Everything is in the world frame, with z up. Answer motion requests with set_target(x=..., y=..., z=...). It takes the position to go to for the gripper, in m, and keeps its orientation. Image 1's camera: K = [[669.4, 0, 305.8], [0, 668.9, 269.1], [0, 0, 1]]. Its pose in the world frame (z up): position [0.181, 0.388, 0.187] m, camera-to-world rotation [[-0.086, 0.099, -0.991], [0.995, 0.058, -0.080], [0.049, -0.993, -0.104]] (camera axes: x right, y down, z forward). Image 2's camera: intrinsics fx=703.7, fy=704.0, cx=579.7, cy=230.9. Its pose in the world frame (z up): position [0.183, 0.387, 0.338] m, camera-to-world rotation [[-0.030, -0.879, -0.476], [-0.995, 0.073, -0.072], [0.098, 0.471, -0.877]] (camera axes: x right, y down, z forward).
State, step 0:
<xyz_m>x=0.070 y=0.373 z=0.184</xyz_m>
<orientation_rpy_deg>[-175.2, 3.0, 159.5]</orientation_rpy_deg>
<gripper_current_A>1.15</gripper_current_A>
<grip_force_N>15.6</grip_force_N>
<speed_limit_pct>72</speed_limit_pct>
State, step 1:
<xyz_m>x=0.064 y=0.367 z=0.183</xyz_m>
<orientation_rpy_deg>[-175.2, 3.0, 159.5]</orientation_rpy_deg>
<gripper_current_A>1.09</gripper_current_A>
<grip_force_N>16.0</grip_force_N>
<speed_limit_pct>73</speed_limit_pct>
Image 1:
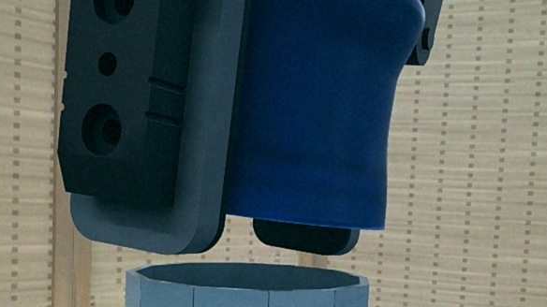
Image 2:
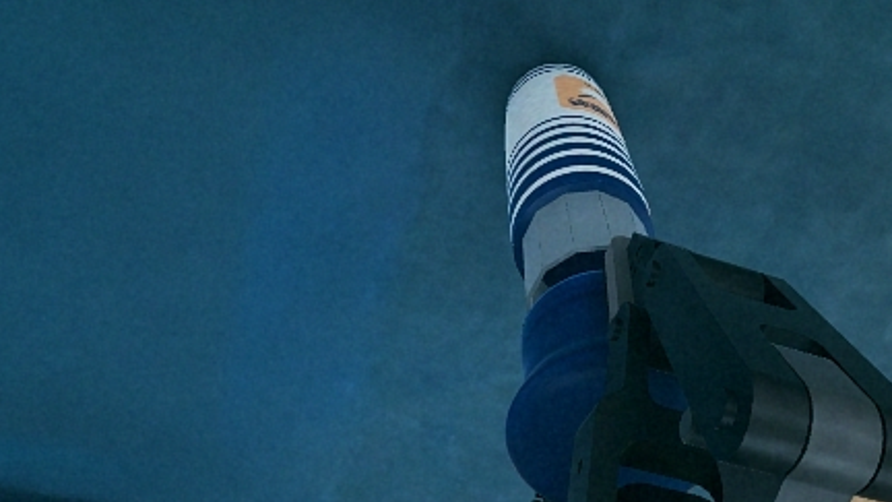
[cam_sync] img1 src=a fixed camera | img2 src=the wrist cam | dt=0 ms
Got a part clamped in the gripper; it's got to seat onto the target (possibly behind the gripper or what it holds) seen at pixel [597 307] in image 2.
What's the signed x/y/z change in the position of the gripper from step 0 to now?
x=-0.006 y=-0.006 z=-0.001
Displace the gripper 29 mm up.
set_target(x=0.064, y=0.367, z=0.212)
